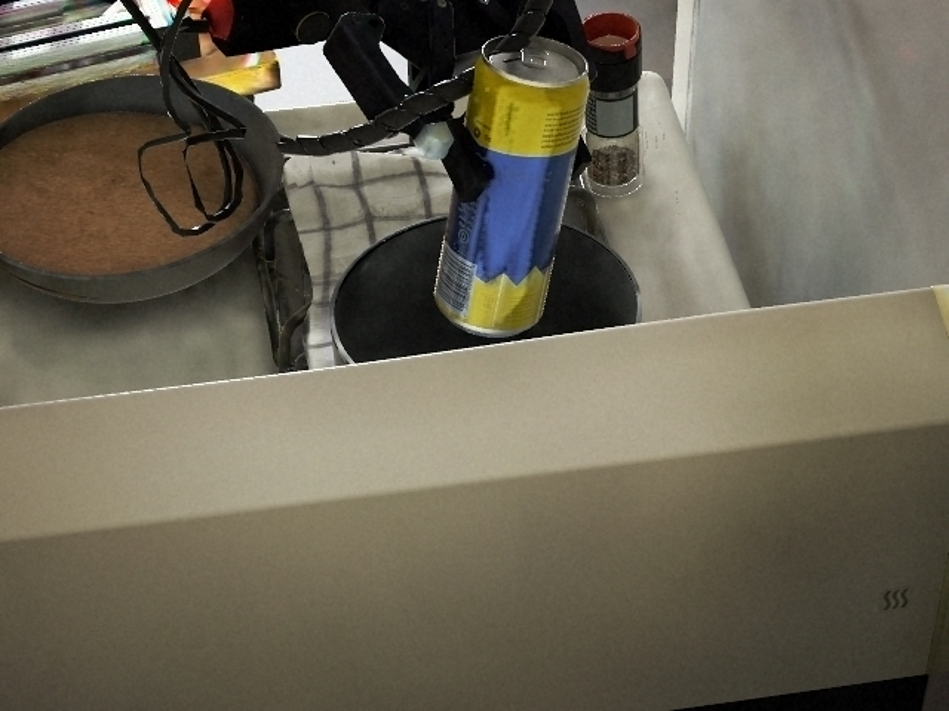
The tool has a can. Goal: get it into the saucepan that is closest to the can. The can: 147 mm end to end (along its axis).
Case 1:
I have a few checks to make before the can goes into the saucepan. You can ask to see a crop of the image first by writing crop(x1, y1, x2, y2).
crop(230, 0, 780, 550)
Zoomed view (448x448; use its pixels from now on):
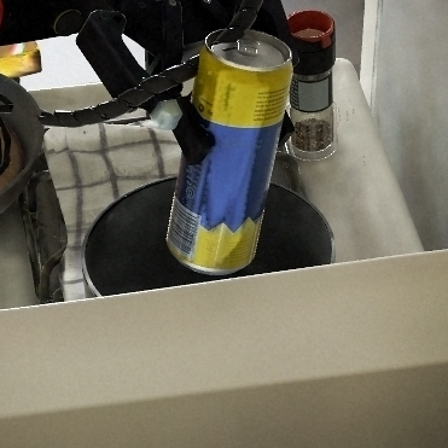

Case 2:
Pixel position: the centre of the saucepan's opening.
(208, 249)

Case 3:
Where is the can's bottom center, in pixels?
(208, 255)

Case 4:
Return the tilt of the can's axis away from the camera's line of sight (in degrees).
58°

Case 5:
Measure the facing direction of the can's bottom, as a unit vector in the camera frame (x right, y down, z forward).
[-0.16, 0.82, 0.55]

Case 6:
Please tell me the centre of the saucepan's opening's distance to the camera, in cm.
104.9 cm

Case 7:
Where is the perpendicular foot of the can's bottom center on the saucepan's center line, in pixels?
(207, 242)

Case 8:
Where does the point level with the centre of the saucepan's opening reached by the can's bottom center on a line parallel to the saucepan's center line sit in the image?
(209, 261)

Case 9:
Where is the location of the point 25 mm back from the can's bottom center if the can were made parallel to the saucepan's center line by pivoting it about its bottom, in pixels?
(208, 225)

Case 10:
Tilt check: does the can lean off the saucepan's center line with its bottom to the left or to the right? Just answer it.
left

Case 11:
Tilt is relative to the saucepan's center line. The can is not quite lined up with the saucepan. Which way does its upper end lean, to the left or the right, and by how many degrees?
To the right, 10°

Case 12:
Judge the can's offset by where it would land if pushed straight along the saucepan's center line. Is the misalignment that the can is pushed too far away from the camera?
No

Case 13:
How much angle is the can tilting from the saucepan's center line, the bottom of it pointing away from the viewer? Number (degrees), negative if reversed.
-9

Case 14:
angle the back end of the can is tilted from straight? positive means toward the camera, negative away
-9°

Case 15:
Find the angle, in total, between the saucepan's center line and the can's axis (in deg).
13°
